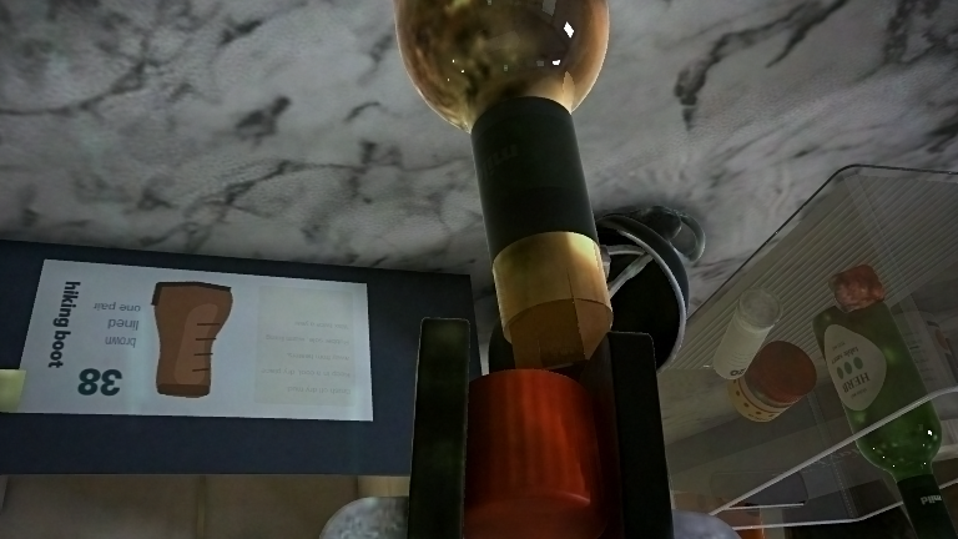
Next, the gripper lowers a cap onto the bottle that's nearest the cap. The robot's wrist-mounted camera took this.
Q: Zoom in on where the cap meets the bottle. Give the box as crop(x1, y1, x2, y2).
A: crop(310, 149, 700, 539)
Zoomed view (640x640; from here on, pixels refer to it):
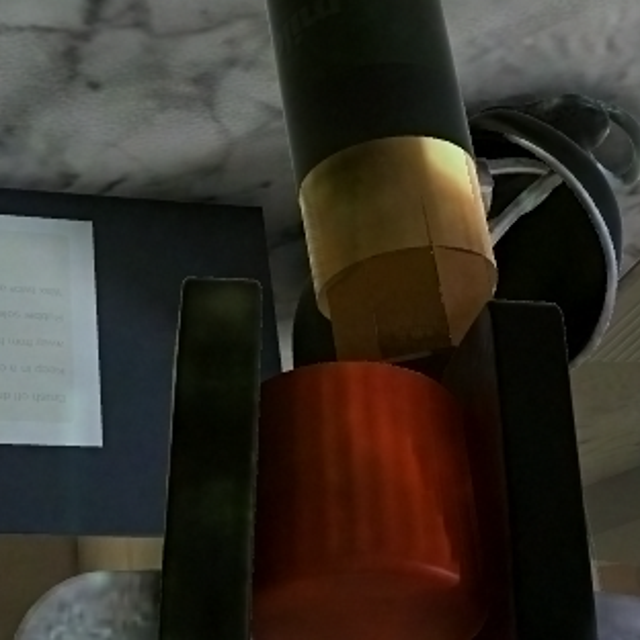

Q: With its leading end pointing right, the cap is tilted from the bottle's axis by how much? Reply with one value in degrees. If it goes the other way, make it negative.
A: +4

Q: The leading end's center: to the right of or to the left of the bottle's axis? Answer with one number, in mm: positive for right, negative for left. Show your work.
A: Leading end at (346, 423), bottle at (426, 383)
Gap along the axis ≈ 6.4 mm
Pushed straight on, it lands at (337, 363)
Its miss has a component of 84.5 px left
Scale that way ≈ 9.63 px/mm
Offset = 84.5 / 9.63 = 8.8 mm
Answer: -8.8

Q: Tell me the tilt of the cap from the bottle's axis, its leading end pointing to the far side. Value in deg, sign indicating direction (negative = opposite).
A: +11

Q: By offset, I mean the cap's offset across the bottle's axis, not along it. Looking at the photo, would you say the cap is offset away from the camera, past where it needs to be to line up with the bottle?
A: No

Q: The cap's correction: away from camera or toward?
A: Away from the camera.
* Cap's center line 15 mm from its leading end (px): (357, 565)
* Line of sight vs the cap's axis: 59°
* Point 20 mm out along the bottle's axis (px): (461, 569)
